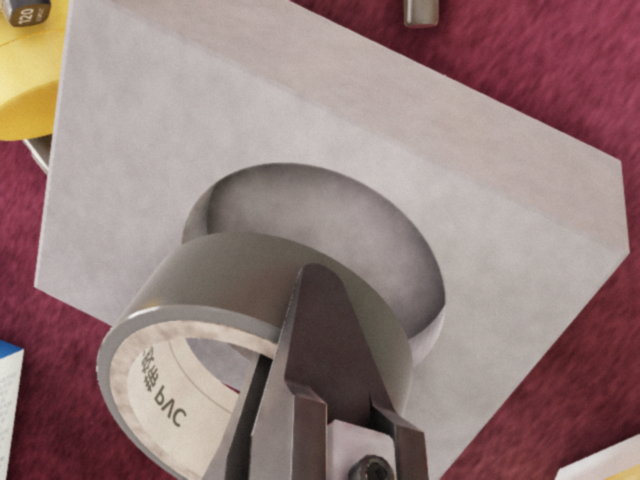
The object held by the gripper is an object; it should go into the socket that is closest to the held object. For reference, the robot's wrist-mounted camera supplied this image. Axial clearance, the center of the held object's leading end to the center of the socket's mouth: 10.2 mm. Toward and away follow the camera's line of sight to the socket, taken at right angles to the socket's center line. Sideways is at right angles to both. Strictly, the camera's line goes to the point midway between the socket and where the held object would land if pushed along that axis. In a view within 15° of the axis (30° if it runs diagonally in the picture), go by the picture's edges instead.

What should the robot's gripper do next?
Tilt the object's rear end 4° nearer to the camera, pivoting on its leading end. Move the object 8.5 mm nearer to the camera. Then push it straight in.
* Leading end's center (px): (276, 343)
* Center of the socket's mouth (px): (307, 286)
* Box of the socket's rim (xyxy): [181, 163, 444, 389]
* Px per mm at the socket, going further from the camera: 3.6
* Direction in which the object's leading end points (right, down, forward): [0.29, -0.59, 0.75]
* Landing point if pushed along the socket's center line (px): (292, 312)
